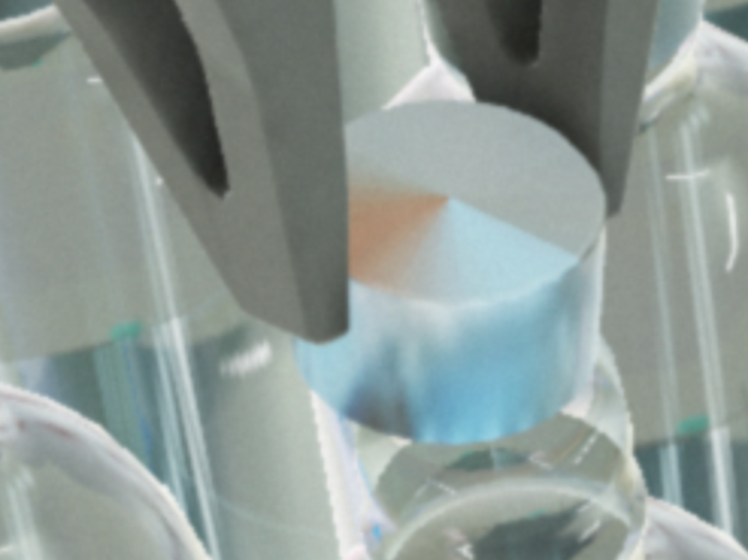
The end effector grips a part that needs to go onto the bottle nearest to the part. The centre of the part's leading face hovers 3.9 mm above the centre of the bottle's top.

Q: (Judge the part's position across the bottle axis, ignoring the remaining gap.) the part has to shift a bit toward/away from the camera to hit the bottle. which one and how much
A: toward, 3 mm
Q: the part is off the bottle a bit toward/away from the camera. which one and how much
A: away, 3 mm
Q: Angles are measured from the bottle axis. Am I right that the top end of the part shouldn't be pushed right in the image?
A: Yes
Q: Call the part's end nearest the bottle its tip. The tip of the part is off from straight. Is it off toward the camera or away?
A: toward
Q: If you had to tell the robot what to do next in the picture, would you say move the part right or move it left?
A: I'd say move it right.
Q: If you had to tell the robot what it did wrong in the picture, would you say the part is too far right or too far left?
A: I'd say it's too far left.
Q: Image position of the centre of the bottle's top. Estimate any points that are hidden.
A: (484, 390)
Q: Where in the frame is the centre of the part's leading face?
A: (444, 338)
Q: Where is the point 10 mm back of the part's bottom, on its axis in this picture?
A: (447, 255)
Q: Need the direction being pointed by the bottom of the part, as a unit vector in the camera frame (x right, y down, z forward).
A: [-0.02, 0.73, 0.69]
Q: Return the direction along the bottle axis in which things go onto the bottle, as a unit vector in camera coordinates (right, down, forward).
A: [0.13, 0.68, 0.72]
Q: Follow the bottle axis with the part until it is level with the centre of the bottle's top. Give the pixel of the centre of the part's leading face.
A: (448, 368)
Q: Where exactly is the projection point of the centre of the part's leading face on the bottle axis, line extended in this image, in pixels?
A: (479, 360)
